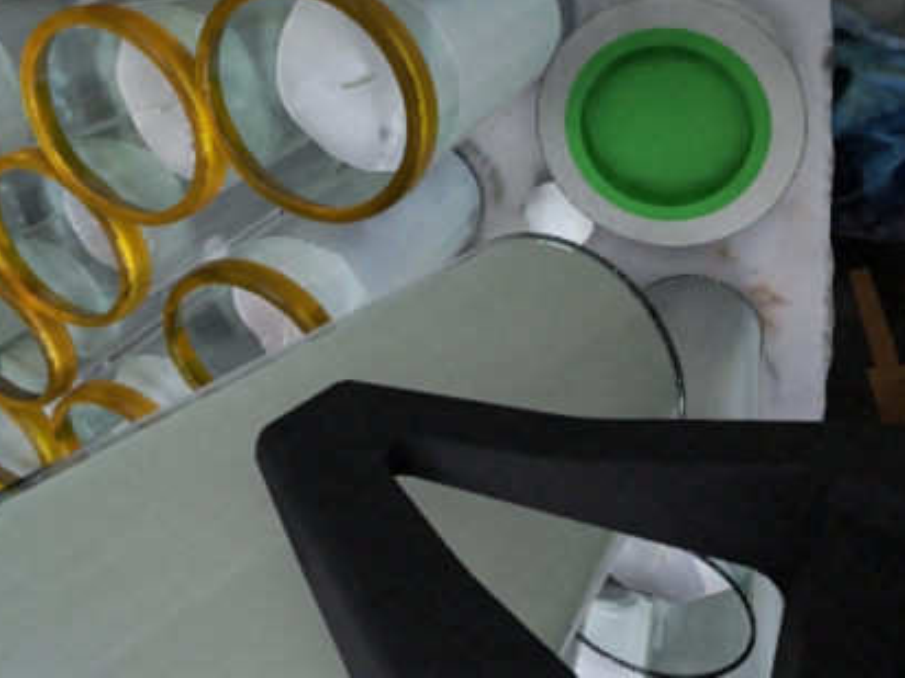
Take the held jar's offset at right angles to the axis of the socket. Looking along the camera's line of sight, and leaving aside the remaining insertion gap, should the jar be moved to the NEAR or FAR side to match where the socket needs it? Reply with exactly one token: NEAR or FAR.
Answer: NEAR
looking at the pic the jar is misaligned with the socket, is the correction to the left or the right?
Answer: to the right
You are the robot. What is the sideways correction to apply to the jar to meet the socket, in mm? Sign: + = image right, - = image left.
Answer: +7 mm
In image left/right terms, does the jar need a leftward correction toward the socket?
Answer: No
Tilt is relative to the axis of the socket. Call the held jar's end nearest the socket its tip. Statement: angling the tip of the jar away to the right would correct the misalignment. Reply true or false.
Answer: false
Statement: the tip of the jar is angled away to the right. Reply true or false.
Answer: true
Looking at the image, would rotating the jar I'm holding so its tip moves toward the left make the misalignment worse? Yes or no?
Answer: No
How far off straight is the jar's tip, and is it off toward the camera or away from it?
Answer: 6.5°, away from the camera
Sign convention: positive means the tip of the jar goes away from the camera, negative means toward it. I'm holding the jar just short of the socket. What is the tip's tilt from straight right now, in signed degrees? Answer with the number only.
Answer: 6.5
